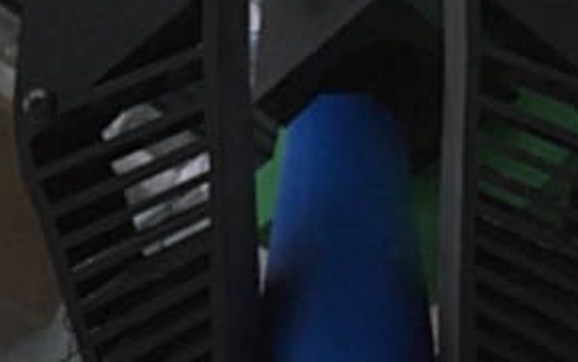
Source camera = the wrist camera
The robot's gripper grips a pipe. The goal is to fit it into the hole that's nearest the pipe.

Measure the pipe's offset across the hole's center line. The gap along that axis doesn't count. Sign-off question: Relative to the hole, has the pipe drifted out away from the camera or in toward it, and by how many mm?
Out away from the camera, 4 mm
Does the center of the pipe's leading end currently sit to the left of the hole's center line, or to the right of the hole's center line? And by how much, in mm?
9 mm left
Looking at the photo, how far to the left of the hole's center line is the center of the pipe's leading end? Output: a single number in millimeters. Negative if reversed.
9
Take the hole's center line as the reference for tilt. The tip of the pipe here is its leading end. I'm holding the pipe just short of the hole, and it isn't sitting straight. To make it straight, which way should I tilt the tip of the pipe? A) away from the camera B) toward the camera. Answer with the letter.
B
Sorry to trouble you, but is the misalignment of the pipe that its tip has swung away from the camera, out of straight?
Yes
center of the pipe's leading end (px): (345, 145)
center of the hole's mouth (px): (386, 101)
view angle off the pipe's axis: 26.9°
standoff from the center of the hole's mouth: 7 mm
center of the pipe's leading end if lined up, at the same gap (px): (389, 126)
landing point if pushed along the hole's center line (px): (344, 119)
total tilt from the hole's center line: 16.2°
